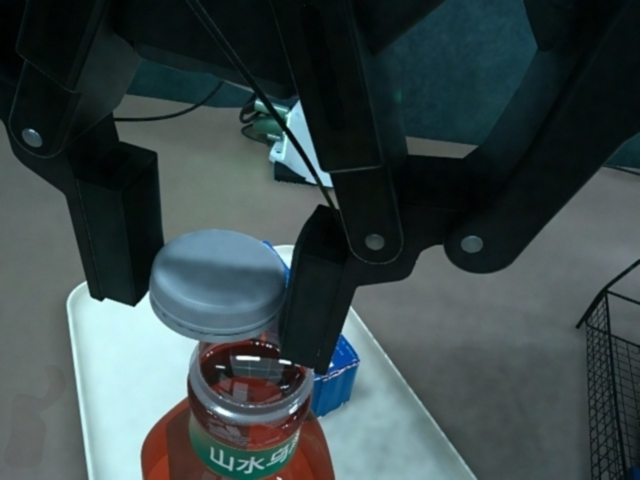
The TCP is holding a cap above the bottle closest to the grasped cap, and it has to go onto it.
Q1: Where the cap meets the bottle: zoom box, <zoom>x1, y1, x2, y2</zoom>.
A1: <zoom>90, 140, 430, 480</zoom>
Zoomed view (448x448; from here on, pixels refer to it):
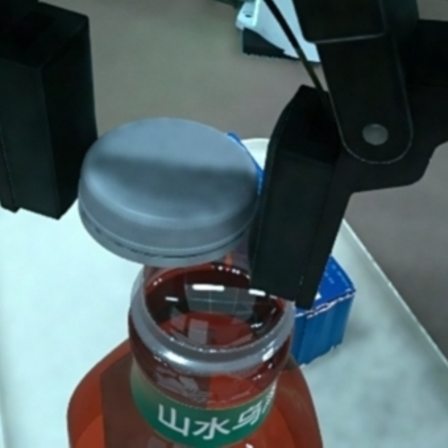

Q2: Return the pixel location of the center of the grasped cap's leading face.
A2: [169, 203]

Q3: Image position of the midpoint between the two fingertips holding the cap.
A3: [167, 232]

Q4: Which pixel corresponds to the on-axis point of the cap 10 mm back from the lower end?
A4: [173, 170]

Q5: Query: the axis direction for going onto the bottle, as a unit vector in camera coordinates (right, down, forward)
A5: [-0.17, 0.79, 0.59]

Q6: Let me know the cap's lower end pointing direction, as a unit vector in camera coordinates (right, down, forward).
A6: [-0.22, 0.81, 0.54]

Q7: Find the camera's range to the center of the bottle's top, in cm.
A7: 14.8 cm

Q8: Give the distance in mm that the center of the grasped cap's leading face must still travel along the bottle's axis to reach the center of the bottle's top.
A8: 9.6 mm

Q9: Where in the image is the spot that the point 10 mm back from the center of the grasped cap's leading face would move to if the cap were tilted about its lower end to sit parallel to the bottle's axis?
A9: [171, 171]

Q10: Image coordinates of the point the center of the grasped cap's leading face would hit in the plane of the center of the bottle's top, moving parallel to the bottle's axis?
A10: [167, 231]

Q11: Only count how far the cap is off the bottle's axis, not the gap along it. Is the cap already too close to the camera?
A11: No

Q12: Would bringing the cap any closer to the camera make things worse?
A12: No

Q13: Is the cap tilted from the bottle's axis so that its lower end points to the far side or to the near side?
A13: Near side

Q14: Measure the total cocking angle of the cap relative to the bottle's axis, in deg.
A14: 4°
